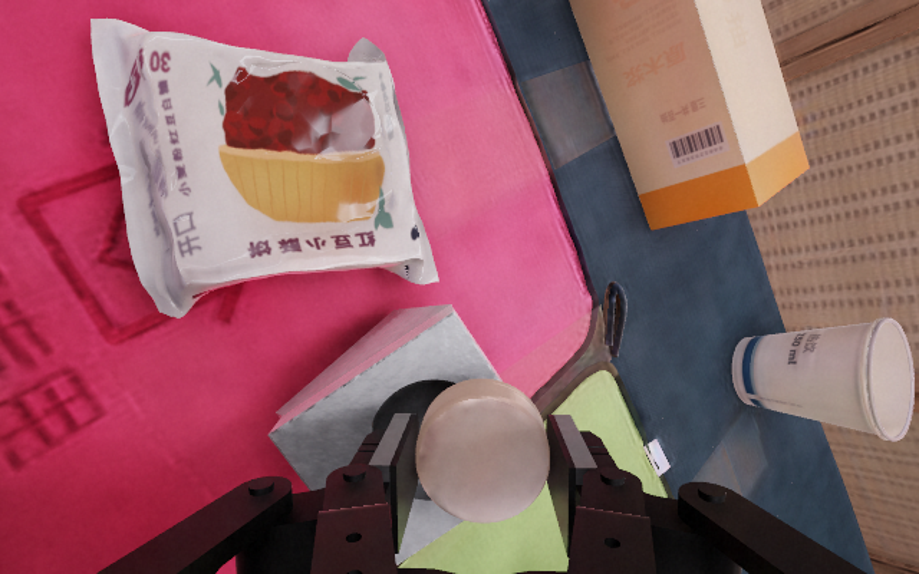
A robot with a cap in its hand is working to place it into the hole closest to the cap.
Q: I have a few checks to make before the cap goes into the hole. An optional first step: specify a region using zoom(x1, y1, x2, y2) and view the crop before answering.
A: zoom(270, 100, 690, 520)
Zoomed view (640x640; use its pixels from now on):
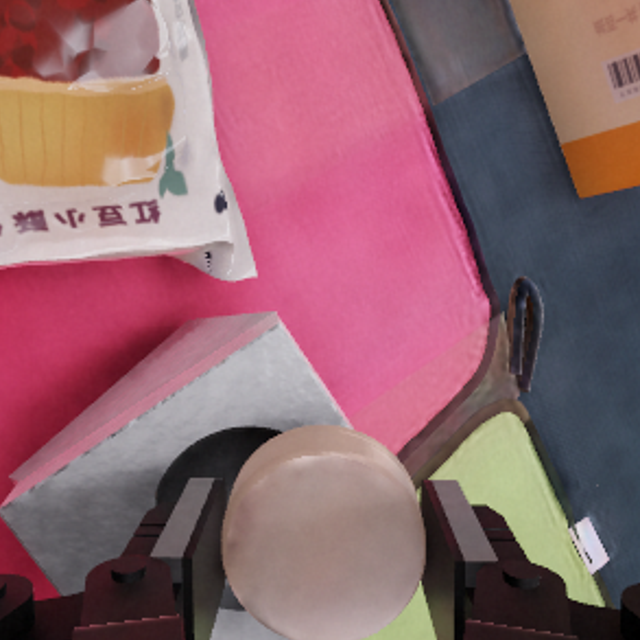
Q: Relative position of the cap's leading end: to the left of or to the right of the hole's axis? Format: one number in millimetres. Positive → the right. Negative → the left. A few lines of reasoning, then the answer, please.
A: Leading end at [323, 516], hole at [247, 519]
Gap along the axis ≈ 5.3 mm
Pushed straight in, it lands at [320, 506]
Its miss has a component of 74.1 px to the right
Scale that way ≈ 4.57 px/mm
Offset = 74.1 / 4.57 = 16.2 mm
Answer: 16.2
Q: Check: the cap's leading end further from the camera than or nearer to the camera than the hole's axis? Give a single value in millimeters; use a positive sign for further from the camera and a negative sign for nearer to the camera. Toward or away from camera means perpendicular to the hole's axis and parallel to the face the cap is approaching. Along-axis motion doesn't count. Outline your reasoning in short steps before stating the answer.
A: Leading end at [323, 516], hole at [247, 519]
Gap along the axis ≈ 5.3 mm
Pushed straight in, it lands at [320, 506]
Its miss has a component of 0.4 px nearer to the camera
Scale that way ≈ 4.39 px/mm
Offset = 0.4 / 4.39 = 0.1 mm
Answer: -0.1
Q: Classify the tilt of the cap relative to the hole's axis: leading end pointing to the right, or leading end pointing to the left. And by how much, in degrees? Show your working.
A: Leading end at [323, 516]
10 mm back along its center line: [323, 537]
If it were straight, that would be at [329, 537]
The difference has a component of 6.4 px to the left
At about 5.01 px/mm, that's 6.4 / 5.01 = 1.3 mm
Its tail end leans asin(1.3 / 10) = 7° that way, so its leading end points to the right
Answer: right, 7°
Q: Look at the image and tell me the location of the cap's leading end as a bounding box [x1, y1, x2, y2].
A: [229, 423, 419, 607]
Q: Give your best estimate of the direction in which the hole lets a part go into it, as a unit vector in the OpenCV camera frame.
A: [-0.07, -0.11, 0.99]
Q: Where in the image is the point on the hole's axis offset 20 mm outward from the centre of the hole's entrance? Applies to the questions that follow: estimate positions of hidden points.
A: [249, 563]
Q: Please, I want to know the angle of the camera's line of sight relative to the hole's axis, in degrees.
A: 23°
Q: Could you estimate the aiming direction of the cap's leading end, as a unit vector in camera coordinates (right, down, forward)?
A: [0.06, -0.11, 0.99]
